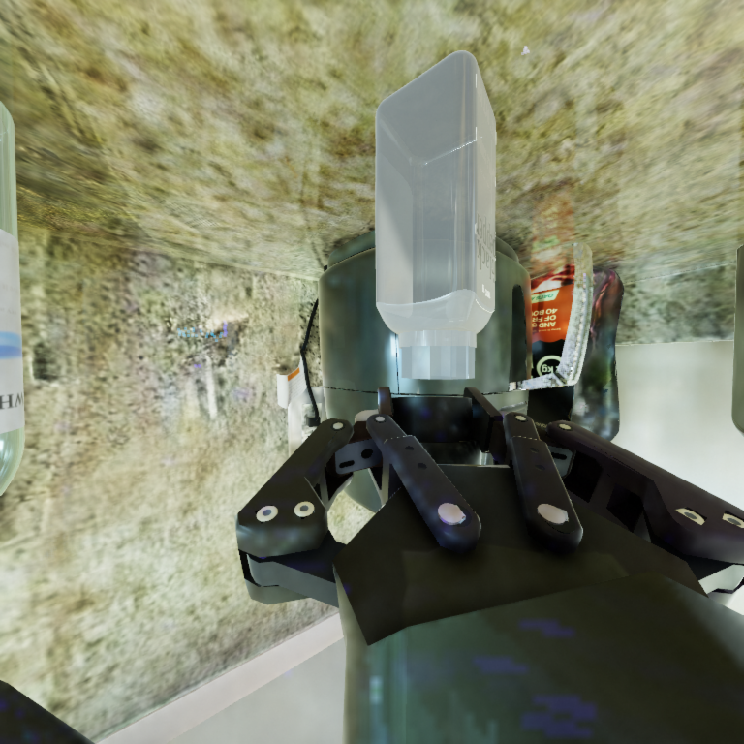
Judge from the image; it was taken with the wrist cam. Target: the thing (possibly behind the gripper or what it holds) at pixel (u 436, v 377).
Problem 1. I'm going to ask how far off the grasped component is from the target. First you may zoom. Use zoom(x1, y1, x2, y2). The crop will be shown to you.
zoom(370, 360, 510, 500)
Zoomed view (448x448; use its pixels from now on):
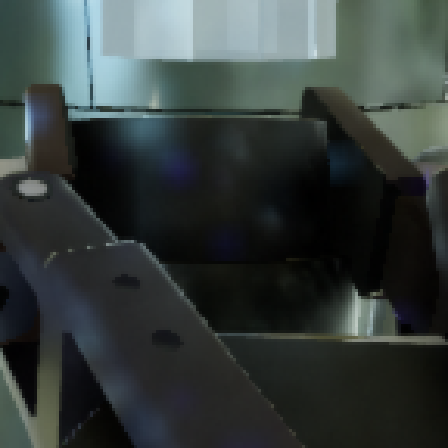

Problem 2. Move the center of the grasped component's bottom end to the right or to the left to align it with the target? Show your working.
Leading end at (188, 121), target at (212, 54)
Gap along the axis ≈ 12.1 mm
Pushed straight on, it lands at (189, 54)
Its miss has a component of 23.4 px to the left
Scale that way ≈ 5.69 px/mm
Offset = 23.4 / 5.69 = 4.1 mm
So: Right

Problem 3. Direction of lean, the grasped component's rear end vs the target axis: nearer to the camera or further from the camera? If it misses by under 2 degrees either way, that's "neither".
Nearer

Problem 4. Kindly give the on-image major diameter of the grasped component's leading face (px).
264 px

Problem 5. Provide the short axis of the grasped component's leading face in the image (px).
14 px

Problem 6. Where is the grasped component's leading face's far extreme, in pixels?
(191, 127)

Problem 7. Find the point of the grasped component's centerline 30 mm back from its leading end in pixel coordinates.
(194, 292)

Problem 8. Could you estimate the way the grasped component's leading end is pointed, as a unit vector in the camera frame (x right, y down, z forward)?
[0.00, -0.99, 0.15]

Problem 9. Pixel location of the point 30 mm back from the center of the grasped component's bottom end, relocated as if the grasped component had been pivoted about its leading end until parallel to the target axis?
(188, 285)
